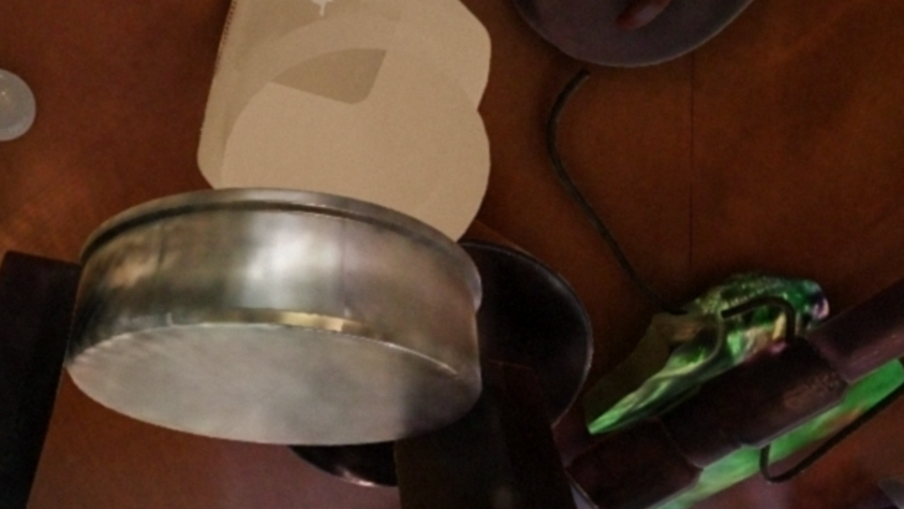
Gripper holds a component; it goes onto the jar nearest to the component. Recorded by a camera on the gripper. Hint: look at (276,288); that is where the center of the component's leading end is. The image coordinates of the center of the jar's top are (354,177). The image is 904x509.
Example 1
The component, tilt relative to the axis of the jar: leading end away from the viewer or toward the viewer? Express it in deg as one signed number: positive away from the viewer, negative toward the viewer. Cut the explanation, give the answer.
-30
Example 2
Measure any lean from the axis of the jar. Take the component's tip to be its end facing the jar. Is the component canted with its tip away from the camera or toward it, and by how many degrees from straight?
Tip toward the camera, 30°
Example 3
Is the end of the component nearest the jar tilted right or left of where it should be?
right
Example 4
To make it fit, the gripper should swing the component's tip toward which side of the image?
Left
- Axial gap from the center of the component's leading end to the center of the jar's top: 25 mm
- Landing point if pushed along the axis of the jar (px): (275,180)
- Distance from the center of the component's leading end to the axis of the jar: 11 mm
